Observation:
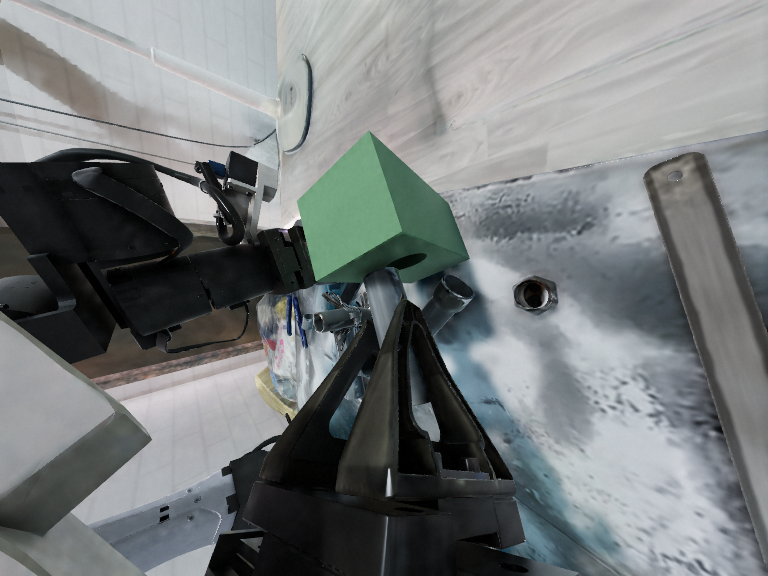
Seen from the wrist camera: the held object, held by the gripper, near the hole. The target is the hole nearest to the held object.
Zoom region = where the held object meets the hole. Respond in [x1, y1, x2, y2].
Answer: [270, 220, 490, 440]
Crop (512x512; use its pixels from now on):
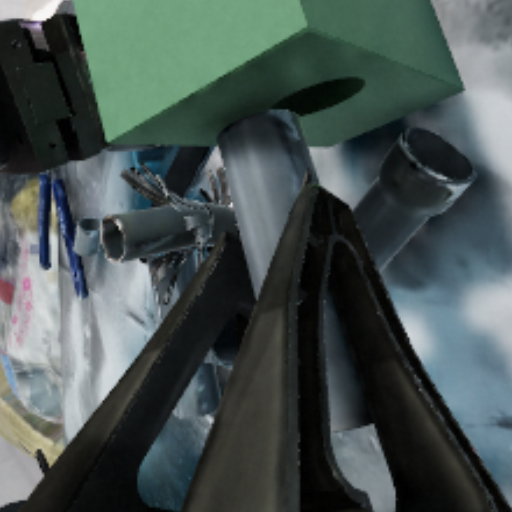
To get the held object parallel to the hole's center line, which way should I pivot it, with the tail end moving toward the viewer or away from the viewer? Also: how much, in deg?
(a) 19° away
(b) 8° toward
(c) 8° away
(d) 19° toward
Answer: c
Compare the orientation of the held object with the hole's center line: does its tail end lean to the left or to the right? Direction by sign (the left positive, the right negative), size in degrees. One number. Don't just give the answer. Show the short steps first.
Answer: Leading end at (257, 127)
50 mm back along its center line: (312, 324)
If it were straight, that would be at (315, 321)
The difference has a component of 1.9 px to the left
At about 4.3 px/mm, that's 1.9 / 4.3 = 0.4 mm
Its tail end leans asin(0.4 / 50) = 0° that way
Answer: 0
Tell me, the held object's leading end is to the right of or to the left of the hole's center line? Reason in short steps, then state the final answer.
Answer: Leading end at (257, 127), hole at (316, 99)
Gap along the axis ≈ 2.7 mm
Pushed straight in, it lands at (254, 117)
Its miss has a component of 64.1 px to the left
Scale that way ≈ 3.88 px/mm
Offset = 64.1 / 3.88 = 16.5 mm
Answer: left
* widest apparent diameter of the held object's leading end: 85 px
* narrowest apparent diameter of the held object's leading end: 33 px
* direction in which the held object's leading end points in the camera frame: [-0.25, -0.91, 0.33]
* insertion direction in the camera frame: [-0.28, -0.94, 0.19]
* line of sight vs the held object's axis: 67°
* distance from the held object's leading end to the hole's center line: 16.6 mm
